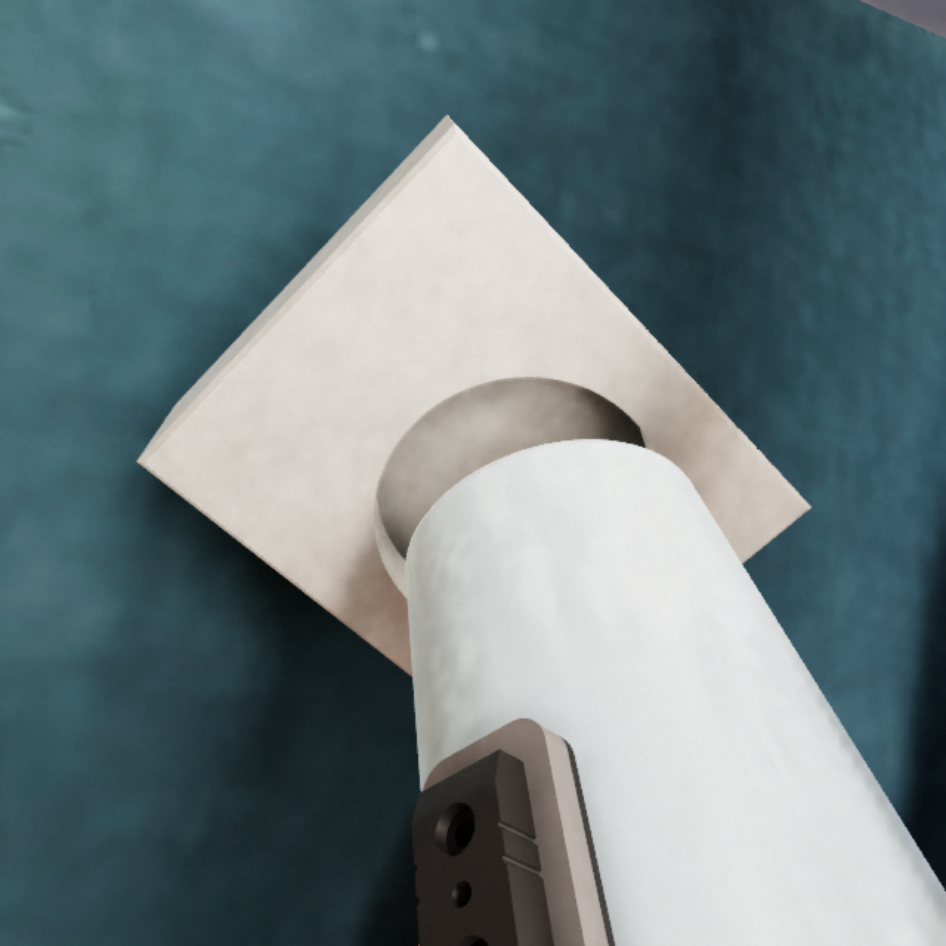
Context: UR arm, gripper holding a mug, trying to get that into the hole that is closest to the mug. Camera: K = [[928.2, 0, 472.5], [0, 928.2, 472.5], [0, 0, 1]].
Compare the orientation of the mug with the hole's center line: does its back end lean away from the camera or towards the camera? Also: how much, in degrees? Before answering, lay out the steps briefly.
Leading end at (551,541)
50 mm back along its center line: (621,759)
If it were straight, that would be at (595,685)
The difference has a component of 94.8 px away from the camera
At about 4.72 px/mm, that's 94.8 / 4.72 = 20.1 mm
Its back end leans asin(20.1 / 50) = 24° that way, so its leading end points towards the camera
So: away, 24°
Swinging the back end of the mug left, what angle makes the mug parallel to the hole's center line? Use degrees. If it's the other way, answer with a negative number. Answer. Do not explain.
1
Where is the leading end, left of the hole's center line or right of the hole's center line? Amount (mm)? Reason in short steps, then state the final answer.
Leading end at (551,541), hole at (521,517)
Gap along the axis ≈ 14.1 mm
Pushed straight in, it lands at (542,512)
Its miss has a component of 21.8 px right
Scale that way ≈ 4.44 px/mm
Offset = 21.8 / 4.44 = 4.9 mm
So: right, 4.9 mm
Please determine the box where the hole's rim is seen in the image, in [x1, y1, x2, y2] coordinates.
[373, 376, 665, 641]
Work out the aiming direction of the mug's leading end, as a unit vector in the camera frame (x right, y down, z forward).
[-0.19, -0.71, 0.68]
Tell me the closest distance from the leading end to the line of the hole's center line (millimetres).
4.9 mm
